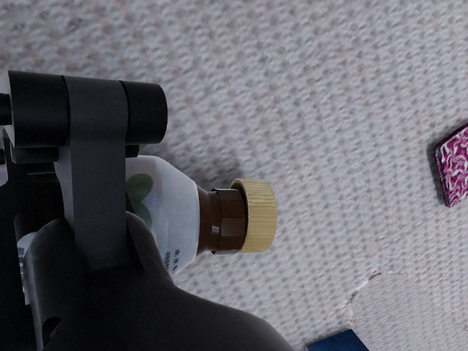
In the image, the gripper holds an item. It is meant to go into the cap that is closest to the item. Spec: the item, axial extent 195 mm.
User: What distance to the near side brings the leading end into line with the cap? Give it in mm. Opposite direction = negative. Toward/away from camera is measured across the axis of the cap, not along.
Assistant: -2.0
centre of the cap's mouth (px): (235, 215)
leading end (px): (234, 220)
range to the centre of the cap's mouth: 16.8 cm
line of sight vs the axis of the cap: 71°
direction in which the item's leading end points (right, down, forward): [0.95, 0.04, 0.30]
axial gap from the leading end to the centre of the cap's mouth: 1.1 mm
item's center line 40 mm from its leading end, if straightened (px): (153, 220)
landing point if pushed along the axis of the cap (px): (236, 220)
